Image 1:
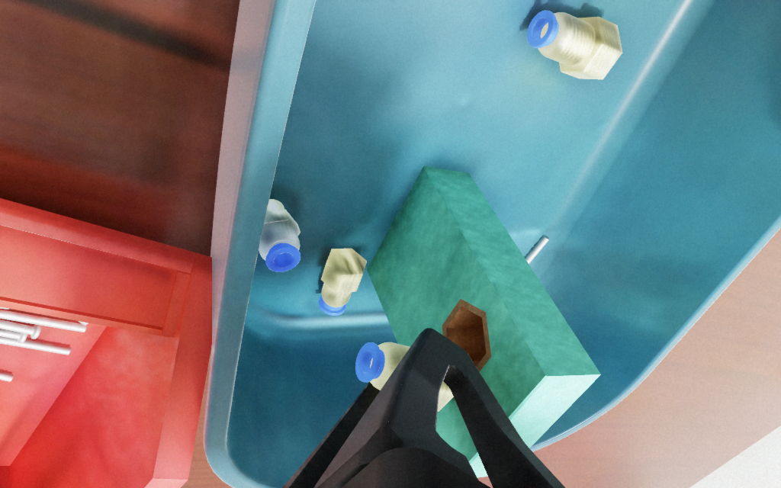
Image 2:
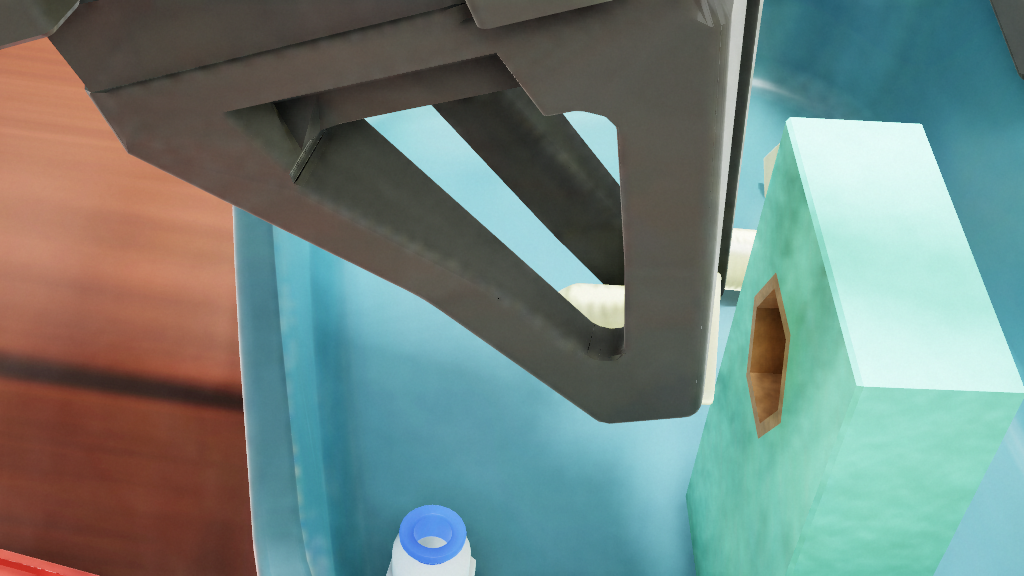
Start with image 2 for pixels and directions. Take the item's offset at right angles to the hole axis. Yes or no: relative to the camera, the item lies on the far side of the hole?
No
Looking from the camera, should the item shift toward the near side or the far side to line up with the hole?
Far side
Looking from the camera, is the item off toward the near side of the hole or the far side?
Near side
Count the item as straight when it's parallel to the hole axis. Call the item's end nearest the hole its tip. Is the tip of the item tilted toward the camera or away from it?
toward
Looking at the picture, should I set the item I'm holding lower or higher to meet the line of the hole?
lower
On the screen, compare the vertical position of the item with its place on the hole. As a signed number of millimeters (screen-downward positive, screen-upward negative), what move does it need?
+2.1 mm
